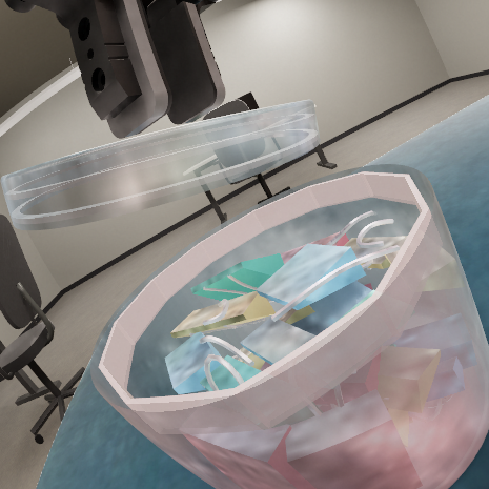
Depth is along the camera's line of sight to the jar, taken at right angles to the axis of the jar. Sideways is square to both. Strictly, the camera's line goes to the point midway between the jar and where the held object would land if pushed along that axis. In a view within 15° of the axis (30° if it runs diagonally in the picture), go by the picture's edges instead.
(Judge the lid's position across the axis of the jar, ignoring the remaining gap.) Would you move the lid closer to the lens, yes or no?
Yes
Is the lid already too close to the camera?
No
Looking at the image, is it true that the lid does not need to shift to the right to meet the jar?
No
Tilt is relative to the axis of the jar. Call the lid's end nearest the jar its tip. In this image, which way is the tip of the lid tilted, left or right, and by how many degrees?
Left, 14 degrees
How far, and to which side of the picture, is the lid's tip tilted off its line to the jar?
14° to the left
